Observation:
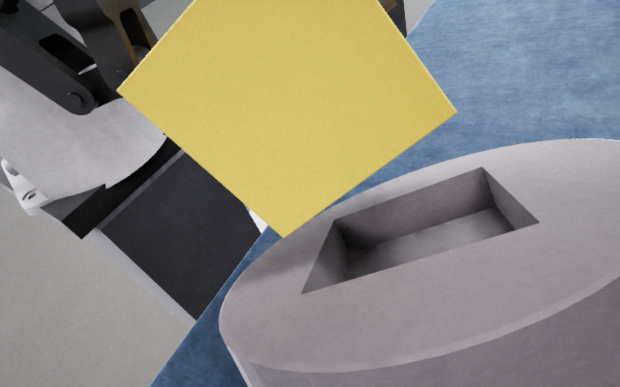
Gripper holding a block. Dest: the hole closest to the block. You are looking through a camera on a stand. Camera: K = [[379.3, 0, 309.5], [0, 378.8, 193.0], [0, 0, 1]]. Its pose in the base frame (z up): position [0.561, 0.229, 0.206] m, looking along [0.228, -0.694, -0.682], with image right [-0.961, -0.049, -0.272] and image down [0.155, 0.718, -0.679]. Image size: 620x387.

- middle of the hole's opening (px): (405,220)
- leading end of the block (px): (353,140)
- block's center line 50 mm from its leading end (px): (264,40)
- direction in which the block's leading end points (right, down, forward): [0.66, 0.65, 0.37]
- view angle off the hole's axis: 71 deg
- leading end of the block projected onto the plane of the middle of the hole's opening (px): (385,215)
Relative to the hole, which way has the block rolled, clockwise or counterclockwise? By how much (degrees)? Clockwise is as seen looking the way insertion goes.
counterclockwise, 1 deg
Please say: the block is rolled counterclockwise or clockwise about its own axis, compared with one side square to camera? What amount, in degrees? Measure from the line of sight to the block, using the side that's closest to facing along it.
clockwise, 11 deg
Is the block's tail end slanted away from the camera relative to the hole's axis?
no
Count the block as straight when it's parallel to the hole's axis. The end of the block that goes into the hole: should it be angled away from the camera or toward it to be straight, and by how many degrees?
Toward the camera, 17°
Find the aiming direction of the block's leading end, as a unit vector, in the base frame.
[-0.45, 0.18, -0.87]
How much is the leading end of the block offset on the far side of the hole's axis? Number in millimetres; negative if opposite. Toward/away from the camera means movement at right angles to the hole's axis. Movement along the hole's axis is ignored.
+14.9
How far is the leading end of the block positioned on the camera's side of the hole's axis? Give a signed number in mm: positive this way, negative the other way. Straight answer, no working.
-14.9
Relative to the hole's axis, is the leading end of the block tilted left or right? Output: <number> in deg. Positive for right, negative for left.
+17
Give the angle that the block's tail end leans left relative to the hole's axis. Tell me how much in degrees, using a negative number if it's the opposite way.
+17
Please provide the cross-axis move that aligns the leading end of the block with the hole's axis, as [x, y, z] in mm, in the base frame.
[-7.6, 11.3, 8.8]
